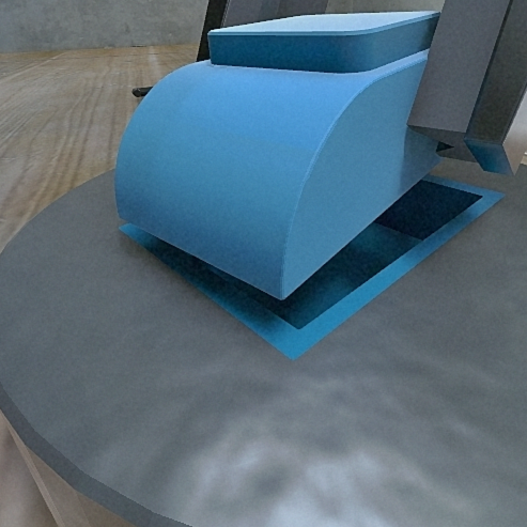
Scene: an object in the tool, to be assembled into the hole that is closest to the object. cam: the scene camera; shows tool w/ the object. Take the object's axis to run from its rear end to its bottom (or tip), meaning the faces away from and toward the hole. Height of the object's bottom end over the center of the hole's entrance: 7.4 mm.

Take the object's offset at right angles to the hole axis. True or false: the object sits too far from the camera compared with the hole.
False
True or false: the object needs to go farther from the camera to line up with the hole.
True
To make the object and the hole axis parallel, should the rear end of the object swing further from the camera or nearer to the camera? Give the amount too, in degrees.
Further, 3°
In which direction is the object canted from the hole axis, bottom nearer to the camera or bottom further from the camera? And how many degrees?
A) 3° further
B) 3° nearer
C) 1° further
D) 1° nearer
A
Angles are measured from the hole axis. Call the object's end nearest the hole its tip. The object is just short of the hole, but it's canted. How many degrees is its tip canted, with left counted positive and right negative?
-2°
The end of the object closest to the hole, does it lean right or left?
It leans right.
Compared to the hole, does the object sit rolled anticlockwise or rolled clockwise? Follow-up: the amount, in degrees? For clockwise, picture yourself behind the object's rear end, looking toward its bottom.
Anticlockwise, 6°
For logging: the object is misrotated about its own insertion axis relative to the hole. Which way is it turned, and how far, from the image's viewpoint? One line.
counterclockwise 6 degrees
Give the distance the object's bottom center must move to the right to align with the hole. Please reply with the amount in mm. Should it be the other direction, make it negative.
4.6
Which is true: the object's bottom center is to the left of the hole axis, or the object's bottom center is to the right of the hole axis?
Left
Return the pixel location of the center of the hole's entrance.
(321, 210)
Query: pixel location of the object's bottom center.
(296, 185)
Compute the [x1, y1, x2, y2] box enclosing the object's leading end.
[118, 131, 446, 302]
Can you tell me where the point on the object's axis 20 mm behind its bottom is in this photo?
(292, 55)
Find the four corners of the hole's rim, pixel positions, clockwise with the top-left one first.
(144, 225), (331, 155), (484, 196), (299, 330)
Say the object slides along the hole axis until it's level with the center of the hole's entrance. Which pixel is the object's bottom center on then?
(295, 225)
